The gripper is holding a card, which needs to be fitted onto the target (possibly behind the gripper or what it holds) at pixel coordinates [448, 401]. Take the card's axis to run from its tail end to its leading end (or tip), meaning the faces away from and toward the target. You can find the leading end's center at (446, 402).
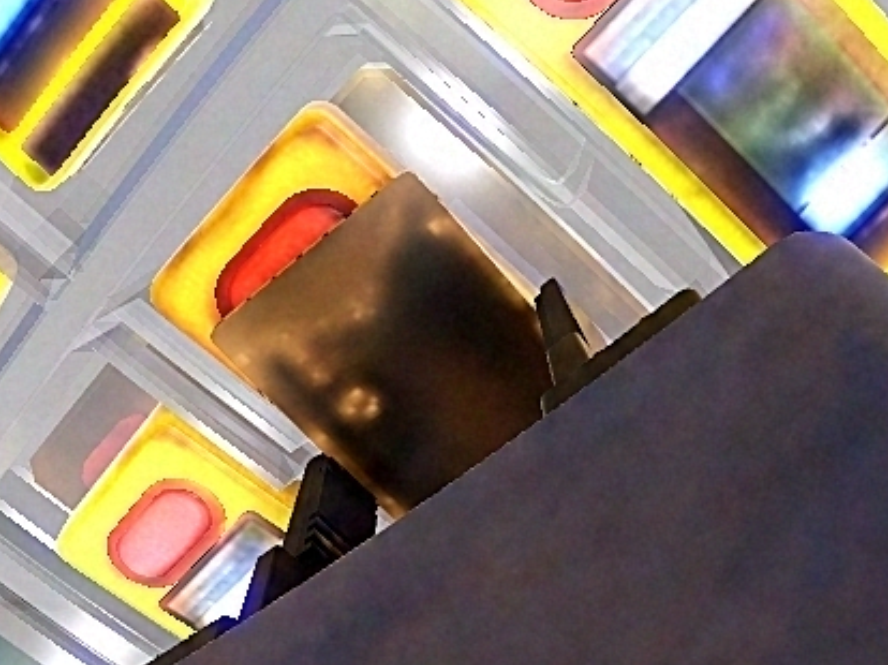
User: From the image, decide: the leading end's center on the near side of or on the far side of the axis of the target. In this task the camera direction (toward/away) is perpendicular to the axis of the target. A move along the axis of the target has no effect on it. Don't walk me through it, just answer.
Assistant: Near side
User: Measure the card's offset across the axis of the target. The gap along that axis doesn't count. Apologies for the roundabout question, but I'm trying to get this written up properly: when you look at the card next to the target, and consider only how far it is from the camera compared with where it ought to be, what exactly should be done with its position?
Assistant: Move it farther from the camera
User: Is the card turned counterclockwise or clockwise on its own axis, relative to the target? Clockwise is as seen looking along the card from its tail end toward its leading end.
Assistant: Clockwise
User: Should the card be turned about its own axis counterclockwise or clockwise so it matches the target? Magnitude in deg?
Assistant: Counterclockwise, 6.5°
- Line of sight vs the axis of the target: 29.7°
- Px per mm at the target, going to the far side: 4.0
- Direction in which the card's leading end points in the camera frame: [0.03, -0.34, 0.94]
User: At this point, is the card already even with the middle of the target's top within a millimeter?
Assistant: No
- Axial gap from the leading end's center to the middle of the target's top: 8.6 mm
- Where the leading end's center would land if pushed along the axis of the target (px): (447, 383)
